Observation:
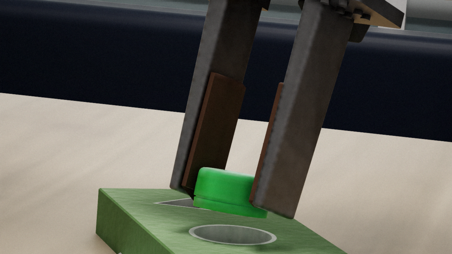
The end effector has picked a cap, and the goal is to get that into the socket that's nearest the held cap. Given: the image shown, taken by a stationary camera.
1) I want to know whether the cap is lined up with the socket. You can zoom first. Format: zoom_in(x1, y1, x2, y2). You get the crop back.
zoom_in(130, 74, 310, 254)
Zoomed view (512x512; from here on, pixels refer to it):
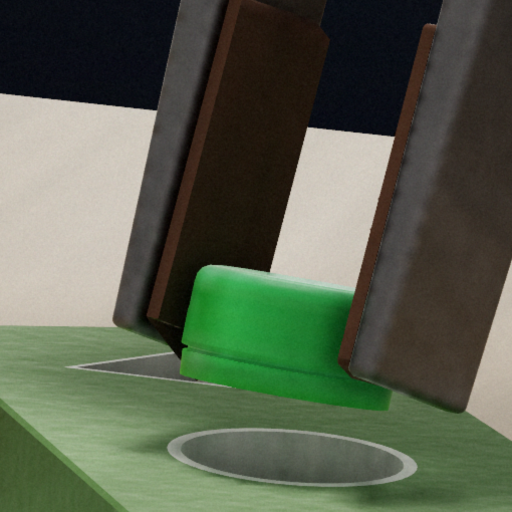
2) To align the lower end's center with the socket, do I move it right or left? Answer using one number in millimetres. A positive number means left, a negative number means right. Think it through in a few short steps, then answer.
Lower end at (283, 391), socket at (292, 456)
Gap along the axis ≈ 9.8 mm
Pushed straight in, it lands at (278, 461)
Its miss has a component of 13.4 px left
Scale that way ≈ 7.27 px/mm
Offset = 13.4 / 7.27 = 1.8 mm
So: -1.8
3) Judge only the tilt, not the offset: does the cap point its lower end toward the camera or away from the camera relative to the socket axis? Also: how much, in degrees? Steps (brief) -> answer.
If it were straight, the cap would be seen about 78° from end-on
It's seen about 87° from end-on
Its tail end leans 87 - 78 = 9° away from the camera, so its lower end points toward the camera
So: 9° toward
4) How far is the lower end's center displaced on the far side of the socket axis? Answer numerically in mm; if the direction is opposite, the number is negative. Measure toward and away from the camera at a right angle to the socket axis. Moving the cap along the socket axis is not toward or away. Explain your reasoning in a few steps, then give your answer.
Lower end at (283, 391), socket at (292, 456)
Gap along the axis ≈ 9.8 mm
Pushed straight in, it lands at (278, 461)
Its miss has a component of 5.6 px toward the camera
Scale that way ≈ 1.6 px/mm
Offset = 5.6 / 1.6 = 3.5 mm
So: -3.5
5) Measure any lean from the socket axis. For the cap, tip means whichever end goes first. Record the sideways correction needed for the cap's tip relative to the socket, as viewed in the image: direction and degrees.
Right, 5°
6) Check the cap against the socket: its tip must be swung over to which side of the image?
Right
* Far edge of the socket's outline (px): (293, 432)
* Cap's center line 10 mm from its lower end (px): (296, 319)
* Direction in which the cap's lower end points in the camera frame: [-0.17, 0.98, 0.00]
